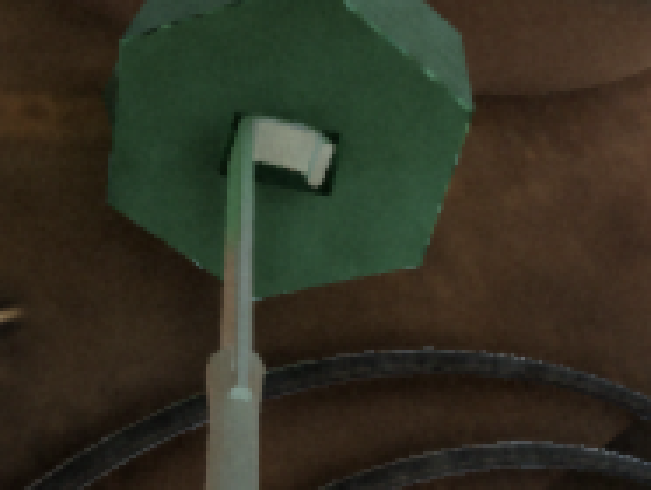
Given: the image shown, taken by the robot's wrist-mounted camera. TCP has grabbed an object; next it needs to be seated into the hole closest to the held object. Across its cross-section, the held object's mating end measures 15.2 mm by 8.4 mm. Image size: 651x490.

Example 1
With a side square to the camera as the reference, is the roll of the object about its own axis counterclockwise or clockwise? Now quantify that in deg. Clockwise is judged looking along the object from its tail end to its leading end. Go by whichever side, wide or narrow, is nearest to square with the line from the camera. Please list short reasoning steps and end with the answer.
Across its leading end, its midline runs from (243, 131) to (316, 148)
Square to the camera, that would run from (242, 141) to (318, 139)
So it's rolled about 17° clockwise
So: clockwise, 17°
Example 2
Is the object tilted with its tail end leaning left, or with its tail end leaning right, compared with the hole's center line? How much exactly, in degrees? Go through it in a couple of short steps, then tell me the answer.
Leading end at (280, 139)
50 mm back along its center line: (287, 314)
If it were straight, that would be at (244, 310)
The difference has a component of 43.0 px right
At about 8.05 px/mm, that's 43.0 / 8.05 = 5.3 mm
Its tail end leans asin(5.3 / 50) = 6° that way, so its leading end points left
So: right, 6°
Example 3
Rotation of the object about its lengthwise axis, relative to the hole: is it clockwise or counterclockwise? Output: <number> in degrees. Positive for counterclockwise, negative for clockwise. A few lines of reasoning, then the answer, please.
Across its leading end, its midline runs from (243, 131) to (316, 148)
Matched to the hole, that would run from (242, 134) to (317, 145)
So it's rolled about 5° clockwise
So: -5
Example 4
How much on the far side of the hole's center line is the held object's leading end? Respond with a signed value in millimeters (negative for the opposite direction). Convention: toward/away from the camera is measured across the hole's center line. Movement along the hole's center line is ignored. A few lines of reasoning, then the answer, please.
Leading end at (280, 139), hole at (280, 154)
Gap along the axis ≈ 1.4 mm
Pushed straight in, it lands at (281, 136)
Its miss has a component of 18.1 px towards the camera
Scale that way ≈ 5.14 px/mm
Offset = 18.1 / 5.14 = 3.5 mm
So: -3.5
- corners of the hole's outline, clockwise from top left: (227, 111), (346, 135), (331, 197), (217, 175)
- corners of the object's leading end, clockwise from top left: (249, 110), (323, 127), (309, 168), (237, 153)
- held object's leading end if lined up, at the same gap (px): (280, 158)
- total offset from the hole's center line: 3.6 mm
